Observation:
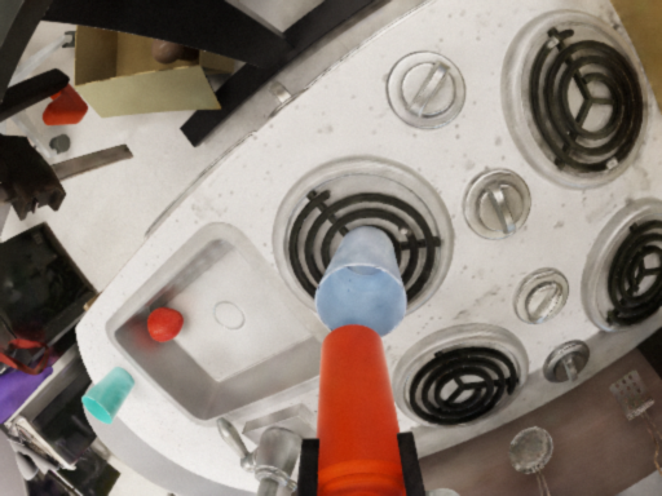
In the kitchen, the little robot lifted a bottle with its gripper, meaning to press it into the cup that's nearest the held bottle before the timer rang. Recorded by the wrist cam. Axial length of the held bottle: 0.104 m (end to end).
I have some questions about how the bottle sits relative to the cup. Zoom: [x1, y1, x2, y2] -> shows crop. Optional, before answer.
[220, 110, 600, 490]
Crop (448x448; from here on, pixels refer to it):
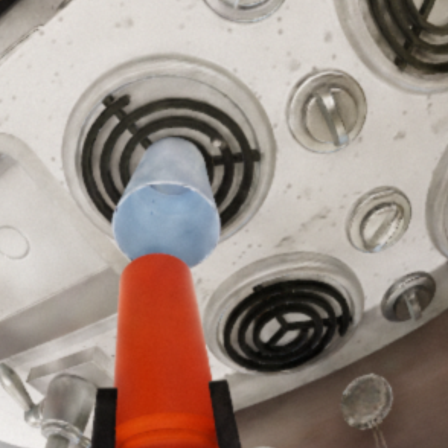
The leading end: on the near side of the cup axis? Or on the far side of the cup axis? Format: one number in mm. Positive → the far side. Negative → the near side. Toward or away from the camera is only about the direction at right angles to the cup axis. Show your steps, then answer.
Leading end at [156, 281], cup at [165, 230]
Gap along the axis ≈ 7.7 mm
Pushed straight in, it lands at [157, 270]
Its miss has a component of 41.0 px to the far side
Scale that way ≈ 1.77 px/mm
Offset = 41.0 / 1.77 = 23.2 mm
=> 23.2
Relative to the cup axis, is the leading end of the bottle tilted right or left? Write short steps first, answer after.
Leading end at [156, 281]
50 mm back along its center line: [161, 366]
If it were straight, that would be at [144, 367]
The difference has a component of 16.9 px right
At about 2.8 px/mm, that's 16.9 / 2.8 = 6.0 mm
Its back end leans asin(6.0 / 50) = 7° that way, so its leading end points left
=> Left
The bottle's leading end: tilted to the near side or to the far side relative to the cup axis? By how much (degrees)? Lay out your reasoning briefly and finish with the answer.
If it were straight, the bottle would be seen about 40° from end-on
It's seen about 39° from end-on
Its back end leans 40 - 39 = 1° to the near side, so its leading end points to the far side
=> 1° to the far side
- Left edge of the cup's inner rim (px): [114, 224]
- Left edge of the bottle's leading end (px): [119, 279]
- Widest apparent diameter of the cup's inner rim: 104 px
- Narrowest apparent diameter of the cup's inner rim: 87 px
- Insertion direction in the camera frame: [0.13, -0.39, 0.91]
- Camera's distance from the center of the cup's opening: 17.6 cm
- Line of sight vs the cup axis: 33°
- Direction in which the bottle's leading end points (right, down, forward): [0.01, -0.38, 0.93]
